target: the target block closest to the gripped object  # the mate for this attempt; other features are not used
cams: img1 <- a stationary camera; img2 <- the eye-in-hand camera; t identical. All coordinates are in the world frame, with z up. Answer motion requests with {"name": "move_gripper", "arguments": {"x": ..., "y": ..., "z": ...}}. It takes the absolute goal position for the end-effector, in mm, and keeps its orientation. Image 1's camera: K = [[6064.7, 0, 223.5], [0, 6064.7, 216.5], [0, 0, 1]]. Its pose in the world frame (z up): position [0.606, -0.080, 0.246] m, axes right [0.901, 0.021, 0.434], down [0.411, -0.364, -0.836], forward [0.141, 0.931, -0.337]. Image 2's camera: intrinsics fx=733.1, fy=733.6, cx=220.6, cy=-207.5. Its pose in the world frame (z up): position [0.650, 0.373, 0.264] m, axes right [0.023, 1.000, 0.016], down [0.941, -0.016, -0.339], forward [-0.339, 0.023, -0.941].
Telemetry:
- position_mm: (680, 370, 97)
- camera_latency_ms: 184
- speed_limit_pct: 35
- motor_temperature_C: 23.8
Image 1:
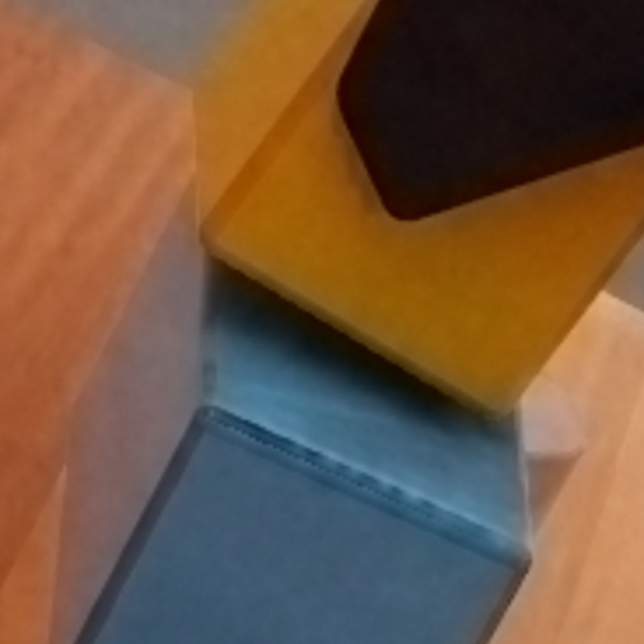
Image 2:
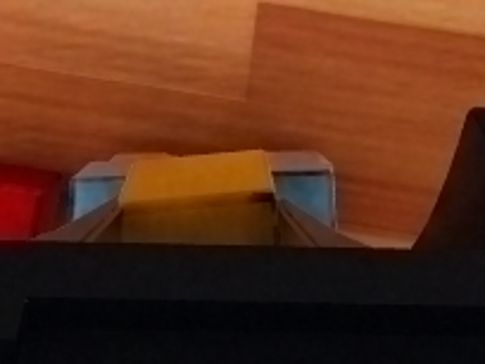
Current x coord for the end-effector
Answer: 680

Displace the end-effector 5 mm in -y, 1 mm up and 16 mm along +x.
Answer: {"name": "move_gripper", "arguments": {"x": 696, "y": 365, "z": 98}}

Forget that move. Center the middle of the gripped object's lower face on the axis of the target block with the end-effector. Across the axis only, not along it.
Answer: {"name": "move_gripper", "arguments": {"x": 685, "y": 369, "z": 97}}
